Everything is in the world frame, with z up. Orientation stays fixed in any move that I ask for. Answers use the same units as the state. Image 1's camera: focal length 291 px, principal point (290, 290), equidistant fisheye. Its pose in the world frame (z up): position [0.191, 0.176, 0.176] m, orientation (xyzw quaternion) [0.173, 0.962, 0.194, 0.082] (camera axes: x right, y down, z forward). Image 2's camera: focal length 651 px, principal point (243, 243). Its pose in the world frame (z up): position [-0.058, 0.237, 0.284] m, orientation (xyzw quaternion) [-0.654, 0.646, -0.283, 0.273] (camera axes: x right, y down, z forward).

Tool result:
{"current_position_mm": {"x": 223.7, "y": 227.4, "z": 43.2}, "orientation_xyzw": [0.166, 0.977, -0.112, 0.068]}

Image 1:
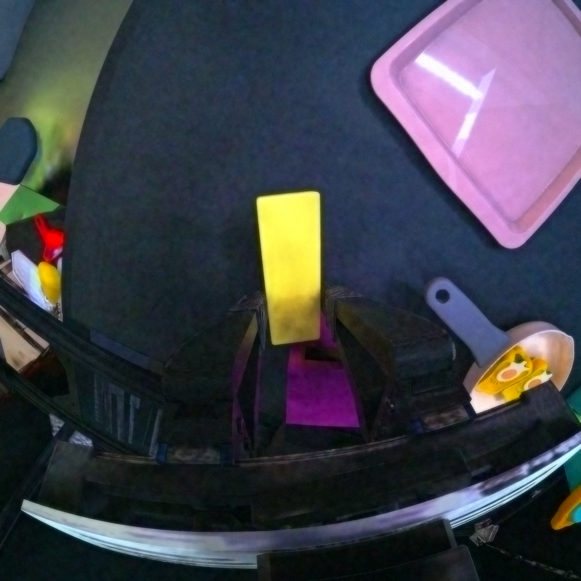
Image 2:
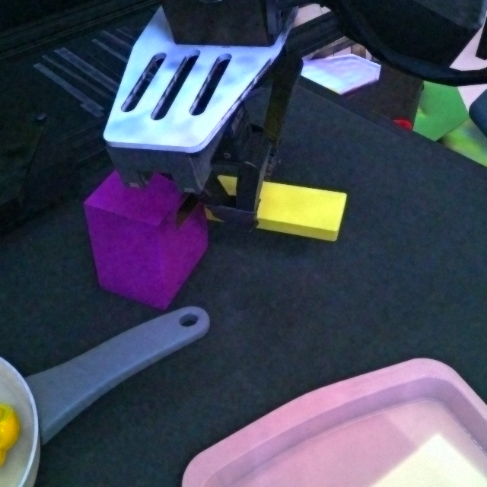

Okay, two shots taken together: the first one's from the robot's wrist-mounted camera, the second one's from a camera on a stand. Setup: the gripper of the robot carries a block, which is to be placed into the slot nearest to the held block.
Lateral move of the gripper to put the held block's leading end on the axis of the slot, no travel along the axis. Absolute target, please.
{"x": 205.3, "y": 235.2, "z": 50.7}
